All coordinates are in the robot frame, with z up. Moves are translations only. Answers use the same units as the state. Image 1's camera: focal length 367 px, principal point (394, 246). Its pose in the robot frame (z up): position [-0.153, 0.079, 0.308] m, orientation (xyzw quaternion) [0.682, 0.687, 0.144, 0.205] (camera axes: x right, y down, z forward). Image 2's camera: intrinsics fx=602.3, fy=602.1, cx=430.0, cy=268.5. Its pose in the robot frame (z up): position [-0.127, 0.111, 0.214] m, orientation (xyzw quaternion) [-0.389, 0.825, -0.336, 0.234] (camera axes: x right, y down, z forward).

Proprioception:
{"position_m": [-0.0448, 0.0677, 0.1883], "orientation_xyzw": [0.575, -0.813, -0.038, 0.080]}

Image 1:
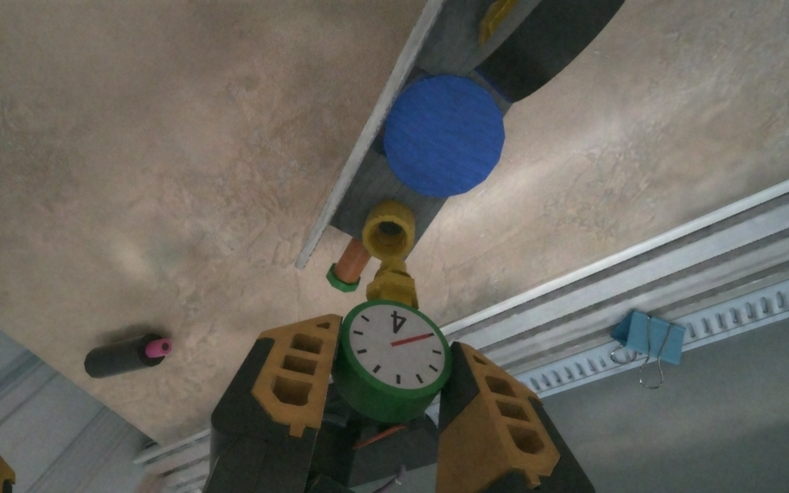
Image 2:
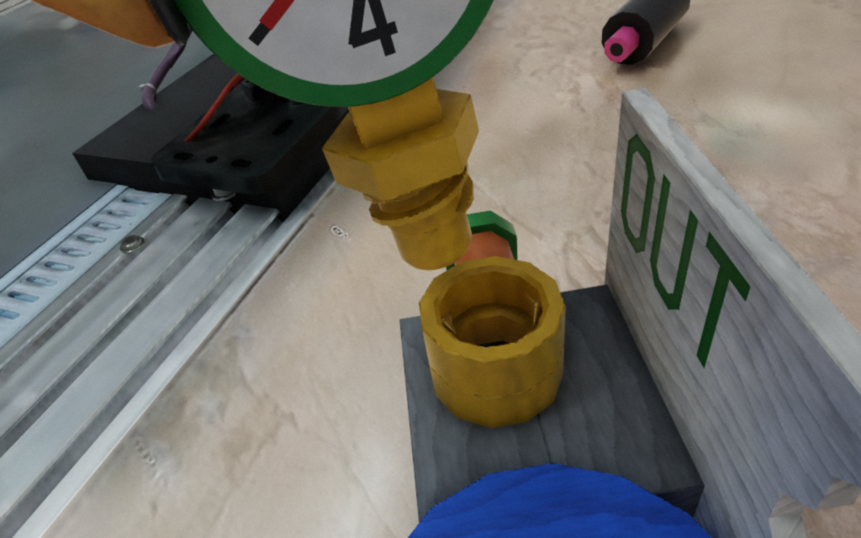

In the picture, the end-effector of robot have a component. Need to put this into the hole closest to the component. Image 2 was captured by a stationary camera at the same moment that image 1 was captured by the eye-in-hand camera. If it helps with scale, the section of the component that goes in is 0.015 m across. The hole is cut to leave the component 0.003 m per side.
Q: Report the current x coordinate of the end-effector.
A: -0.0448 m
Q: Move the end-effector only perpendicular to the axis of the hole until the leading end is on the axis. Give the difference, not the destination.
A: [-0.0108, -0.0039, 0.0000]
